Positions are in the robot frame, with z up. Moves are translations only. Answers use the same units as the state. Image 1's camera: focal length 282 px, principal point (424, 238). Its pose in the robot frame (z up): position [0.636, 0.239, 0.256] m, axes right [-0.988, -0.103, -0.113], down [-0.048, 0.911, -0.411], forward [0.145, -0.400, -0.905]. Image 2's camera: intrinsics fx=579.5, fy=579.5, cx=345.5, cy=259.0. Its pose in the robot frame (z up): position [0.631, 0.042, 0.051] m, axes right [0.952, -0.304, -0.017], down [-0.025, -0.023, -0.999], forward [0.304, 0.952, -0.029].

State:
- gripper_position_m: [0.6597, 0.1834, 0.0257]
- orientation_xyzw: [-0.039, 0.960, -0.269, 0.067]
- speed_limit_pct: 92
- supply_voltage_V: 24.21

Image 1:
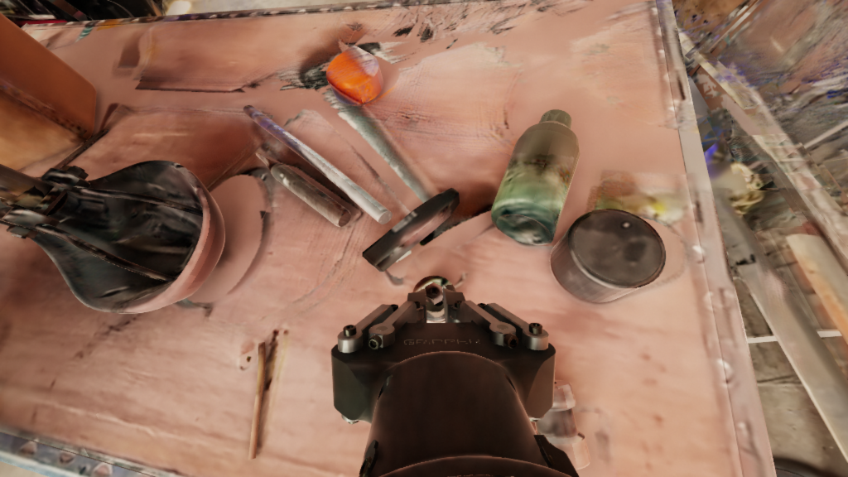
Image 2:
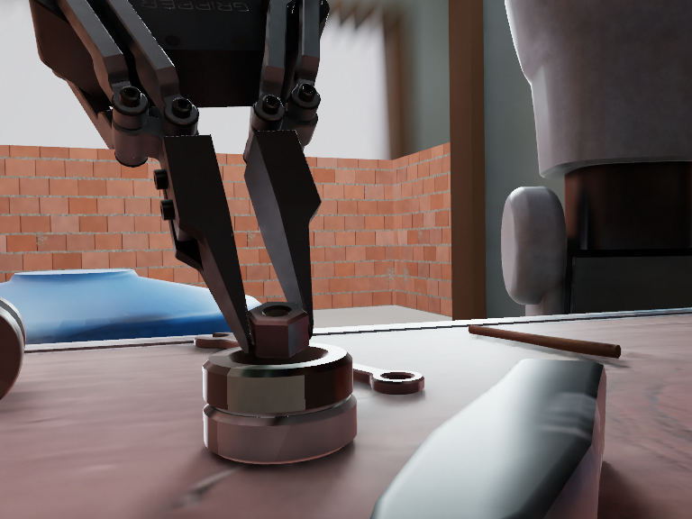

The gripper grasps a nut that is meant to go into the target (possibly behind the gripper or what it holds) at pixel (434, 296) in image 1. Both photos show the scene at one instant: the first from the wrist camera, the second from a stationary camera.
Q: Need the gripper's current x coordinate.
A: 0.6597
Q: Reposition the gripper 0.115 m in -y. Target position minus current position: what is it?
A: [0.0000, -0.1150, 0.0000]
